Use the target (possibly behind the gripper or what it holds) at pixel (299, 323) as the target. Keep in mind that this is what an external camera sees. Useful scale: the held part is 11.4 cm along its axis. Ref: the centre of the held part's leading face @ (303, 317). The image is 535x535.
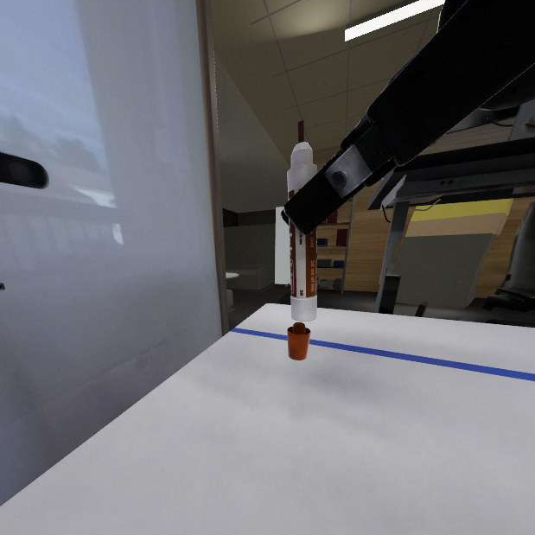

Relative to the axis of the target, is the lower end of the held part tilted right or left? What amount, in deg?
4° right
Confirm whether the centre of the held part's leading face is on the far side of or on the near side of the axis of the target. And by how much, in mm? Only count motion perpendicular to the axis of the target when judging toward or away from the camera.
7.3 mm to the near side
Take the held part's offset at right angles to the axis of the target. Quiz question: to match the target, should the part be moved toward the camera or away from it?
Away from it
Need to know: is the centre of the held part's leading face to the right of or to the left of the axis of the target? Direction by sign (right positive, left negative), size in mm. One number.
3.1
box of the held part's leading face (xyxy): [291, 313, 316, 321]
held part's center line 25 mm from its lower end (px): (303, 283)
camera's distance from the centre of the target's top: 16.1 cm
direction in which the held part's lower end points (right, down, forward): [0.10, 0.95, 0.31]
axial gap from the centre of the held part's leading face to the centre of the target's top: 7.8 mm
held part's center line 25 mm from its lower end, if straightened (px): (306, 283)
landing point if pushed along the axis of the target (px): (303, 327)
